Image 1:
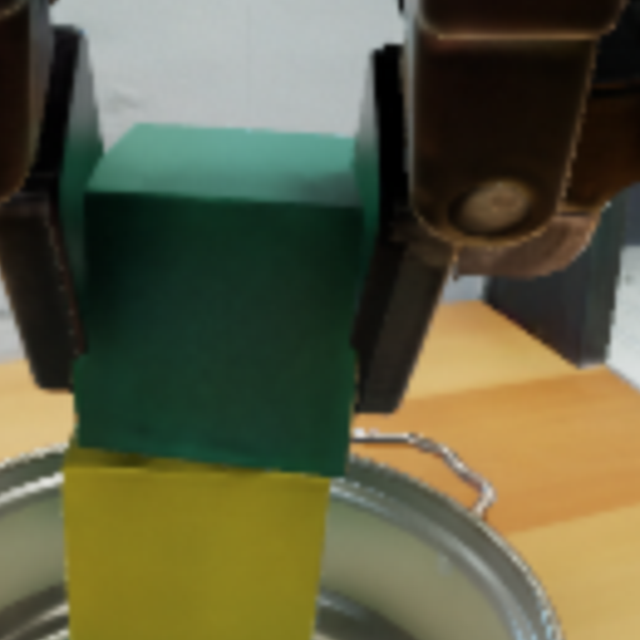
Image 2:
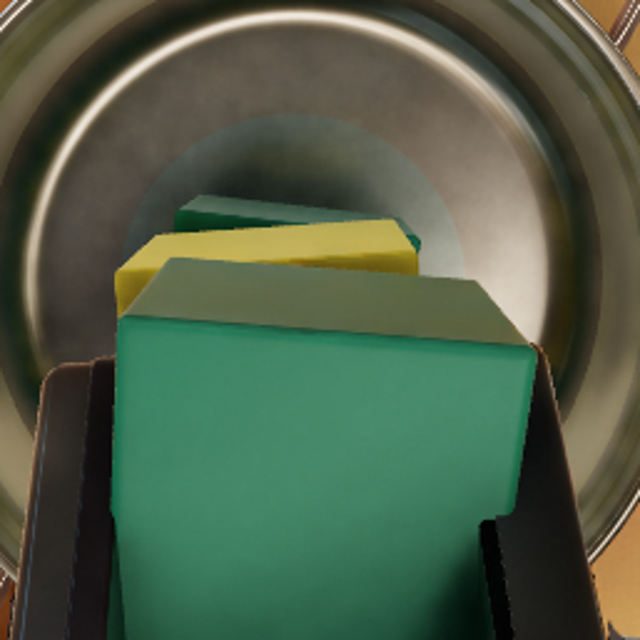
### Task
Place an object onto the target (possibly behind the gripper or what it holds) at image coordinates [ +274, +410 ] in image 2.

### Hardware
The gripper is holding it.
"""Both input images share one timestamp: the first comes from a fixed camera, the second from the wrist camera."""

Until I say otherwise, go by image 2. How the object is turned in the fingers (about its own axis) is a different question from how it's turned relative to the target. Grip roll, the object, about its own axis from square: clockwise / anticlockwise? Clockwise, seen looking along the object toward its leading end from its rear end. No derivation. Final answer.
clockwise
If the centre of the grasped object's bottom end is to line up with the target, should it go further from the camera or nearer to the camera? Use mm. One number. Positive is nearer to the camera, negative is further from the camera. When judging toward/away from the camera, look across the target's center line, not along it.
0.2
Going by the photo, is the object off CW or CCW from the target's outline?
It's off 8° CW.
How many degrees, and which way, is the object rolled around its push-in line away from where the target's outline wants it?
8° clockwise.
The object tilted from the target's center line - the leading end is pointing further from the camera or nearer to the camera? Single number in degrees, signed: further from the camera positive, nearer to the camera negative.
-1
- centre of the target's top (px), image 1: [201, 408]
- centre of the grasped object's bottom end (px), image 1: [230, 402]
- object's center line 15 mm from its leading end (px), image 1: [233, 282]
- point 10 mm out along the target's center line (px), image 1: [203, 330]
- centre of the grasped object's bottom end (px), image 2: [309, 417]
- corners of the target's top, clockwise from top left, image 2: [110, 269], [421, 248], [429, 542], [141, 556]
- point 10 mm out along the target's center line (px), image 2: [271, 439]
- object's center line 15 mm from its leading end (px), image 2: [309, 467]
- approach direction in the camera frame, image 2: [0.05, -0.30, 0.95]
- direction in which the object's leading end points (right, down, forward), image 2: [0.05, -0.31, 0.95]
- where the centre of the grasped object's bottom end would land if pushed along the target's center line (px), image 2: [309, 414]
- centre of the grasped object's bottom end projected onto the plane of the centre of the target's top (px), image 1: [229, 412]
